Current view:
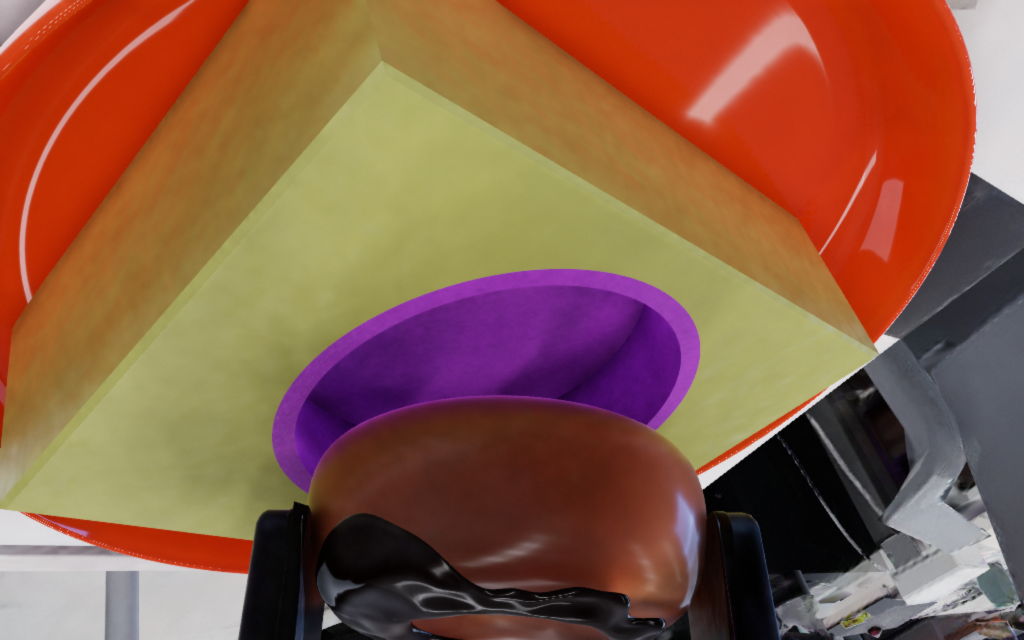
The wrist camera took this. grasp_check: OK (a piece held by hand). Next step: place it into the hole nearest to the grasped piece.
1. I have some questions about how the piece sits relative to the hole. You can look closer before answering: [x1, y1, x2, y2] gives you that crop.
[170, 10, 800, 640]
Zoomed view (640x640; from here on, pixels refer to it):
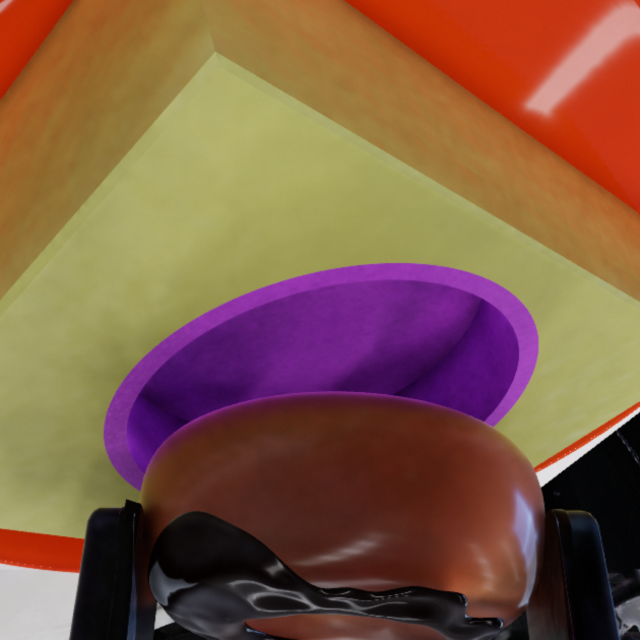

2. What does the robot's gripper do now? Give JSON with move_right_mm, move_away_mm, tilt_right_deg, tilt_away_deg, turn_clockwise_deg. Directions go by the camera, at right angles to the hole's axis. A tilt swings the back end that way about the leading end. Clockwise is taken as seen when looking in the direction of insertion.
{"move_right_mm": -0.1, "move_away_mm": -2.7, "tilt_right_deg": 16, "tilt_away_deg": -5, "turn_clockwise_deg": 0}
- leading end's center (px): [343, 457]
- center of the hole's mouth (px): [330, 412]
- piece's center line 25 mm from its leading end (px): [339, 619]
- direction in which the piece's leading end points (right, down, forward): [0.02, -0.87, 0.50]
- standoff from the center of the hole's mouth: 7.1 mm
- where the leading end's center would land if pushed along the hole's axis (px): [332, 419]
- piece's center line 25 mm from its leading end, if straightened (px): [385, 608]
